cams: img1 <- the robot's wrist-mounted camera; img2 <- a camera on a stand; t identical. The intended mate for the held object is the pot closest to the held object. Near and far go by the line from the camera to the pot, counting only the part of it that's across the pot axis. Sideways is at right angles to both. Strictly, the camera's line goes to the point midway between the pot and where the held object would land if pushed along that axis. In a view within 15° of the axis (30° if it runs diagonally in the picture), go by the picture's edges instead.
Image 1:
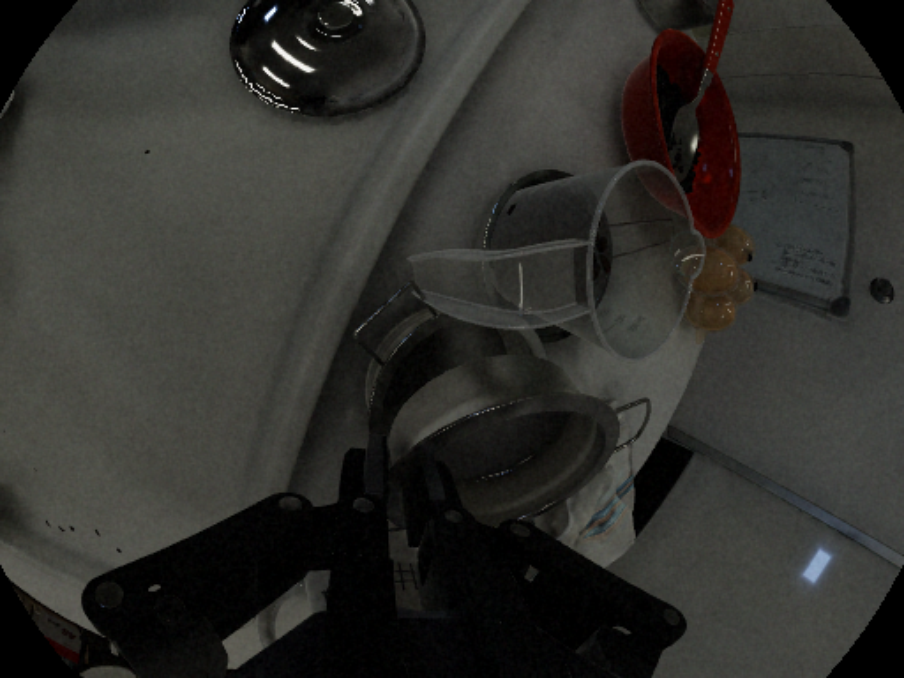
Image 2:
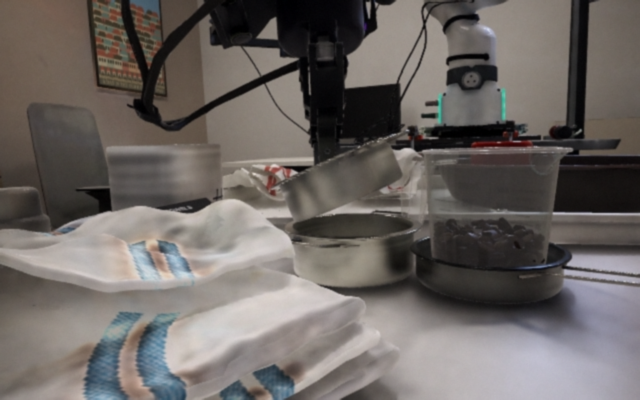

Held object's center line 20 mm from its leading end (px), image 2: (337, 174)
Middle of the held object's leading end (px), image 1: (485, 428)
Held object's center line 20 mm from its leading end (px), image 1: (500, 464)
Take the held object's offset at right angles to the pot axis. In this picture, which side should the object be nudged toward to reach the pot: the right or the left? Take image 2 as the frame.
It should be nudged toward the right.
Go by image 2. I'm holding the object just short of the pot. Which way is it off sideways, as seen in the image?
Left.
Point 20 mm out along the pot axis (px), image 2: (351, 196)
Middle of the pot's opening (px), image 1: (470, 407)
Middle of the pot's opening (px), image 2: (352, 223)
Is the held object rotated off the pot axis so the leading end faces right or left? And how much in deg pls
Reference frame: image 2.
22° right
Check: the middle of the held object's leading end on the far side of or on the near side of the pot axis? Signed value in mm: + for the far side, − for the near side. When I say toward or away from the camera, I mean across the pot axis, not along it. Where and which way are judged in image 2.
1
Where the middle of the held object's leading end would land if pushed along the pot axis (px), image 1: (467, 410)
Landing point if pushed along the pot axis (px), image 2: (349, 223)
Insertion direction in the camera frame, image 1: [-0.44, -0.27, 0.86]
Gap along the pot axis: 17 mm
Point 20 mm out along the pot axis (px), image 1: (492, 426)
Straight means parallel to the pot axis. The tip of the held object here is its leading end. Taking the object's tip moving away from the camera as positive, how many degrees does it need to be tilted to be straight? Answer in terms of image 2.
4°
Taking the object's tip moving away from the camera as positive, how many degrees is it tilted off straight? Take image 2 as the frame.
-4°
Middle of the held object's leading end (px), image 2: (348, 199)
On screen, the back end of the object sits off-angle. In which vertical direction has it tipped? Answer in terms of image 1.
Down
